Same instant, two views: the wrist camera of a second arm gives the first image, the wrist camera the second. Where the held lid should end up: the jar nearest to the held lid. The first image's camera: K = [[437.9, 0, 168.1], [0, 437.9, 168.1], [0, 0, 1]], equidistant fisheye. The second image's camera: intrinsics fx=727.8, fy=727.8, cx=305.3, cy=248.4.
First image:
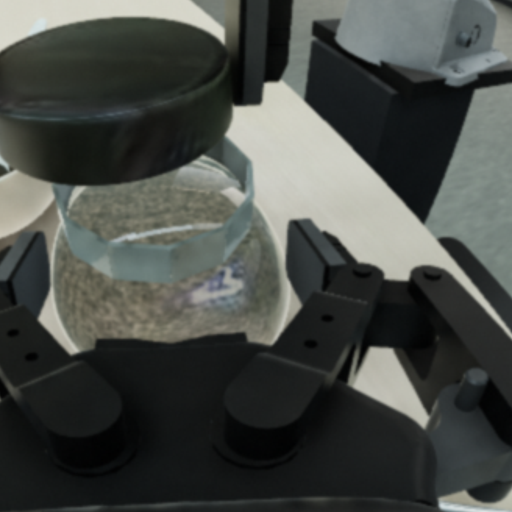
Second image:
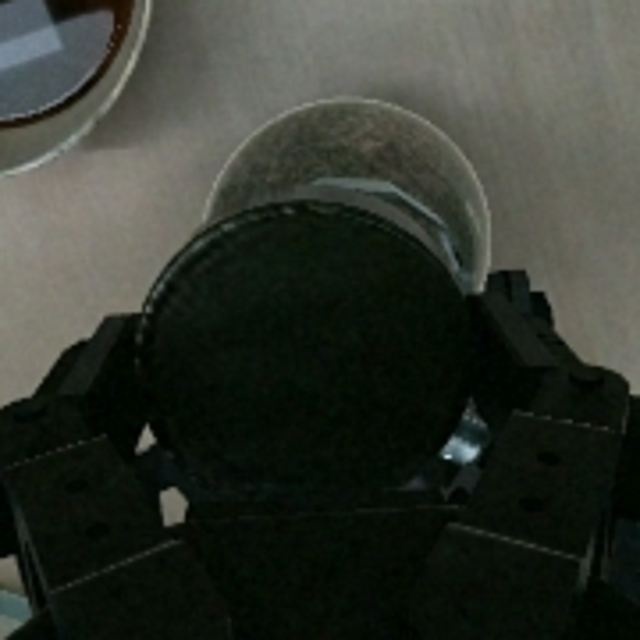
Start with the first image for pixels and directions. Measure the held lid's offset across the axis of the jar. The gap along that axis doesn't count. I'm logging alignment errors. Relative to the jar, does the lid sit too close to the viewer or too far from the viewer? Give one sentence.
It sits too far from the viewer.

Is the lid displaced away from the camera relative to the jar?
Yes

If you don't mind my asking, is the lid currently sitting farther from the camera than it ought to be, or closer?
farther

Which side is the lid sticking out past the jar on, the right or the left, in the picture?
left

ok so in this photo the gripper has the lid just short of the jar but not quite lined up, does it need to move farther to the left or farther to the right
farther to the right
